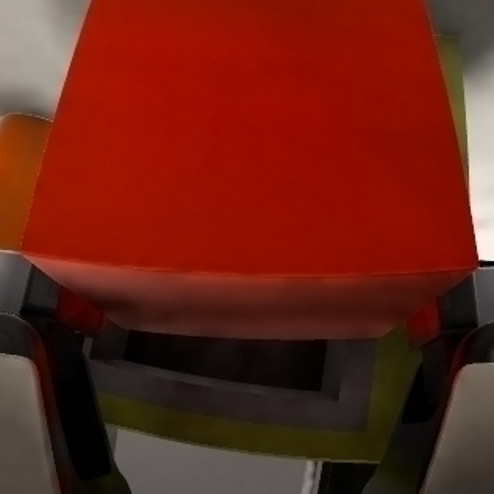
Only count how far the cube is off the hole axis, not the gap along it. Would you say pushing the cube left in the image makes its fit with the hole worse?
No
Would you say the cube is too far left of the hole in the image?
No
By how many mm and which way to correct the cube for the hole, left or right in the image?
5.8 mm left
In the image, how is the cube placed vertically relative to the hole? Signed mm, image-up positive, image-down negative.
+10.5 mm
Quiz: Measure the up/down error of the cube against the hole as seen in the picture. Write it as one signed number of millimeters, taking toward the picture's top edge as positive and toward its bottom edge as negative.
+10.5 mm
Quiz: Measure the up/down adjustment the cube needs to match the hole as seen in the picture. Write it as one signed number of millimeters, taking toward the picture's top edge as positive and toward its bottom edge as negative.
-10.5 mm
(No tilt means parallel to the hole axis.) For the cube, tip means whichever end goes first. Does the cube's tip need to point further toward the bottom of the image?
No
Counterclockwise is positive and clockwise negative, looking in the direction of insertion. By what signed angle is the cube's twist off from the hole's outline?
+6°
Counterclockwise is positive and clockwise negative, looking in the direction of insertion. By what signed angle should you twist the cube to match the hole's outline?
-6°
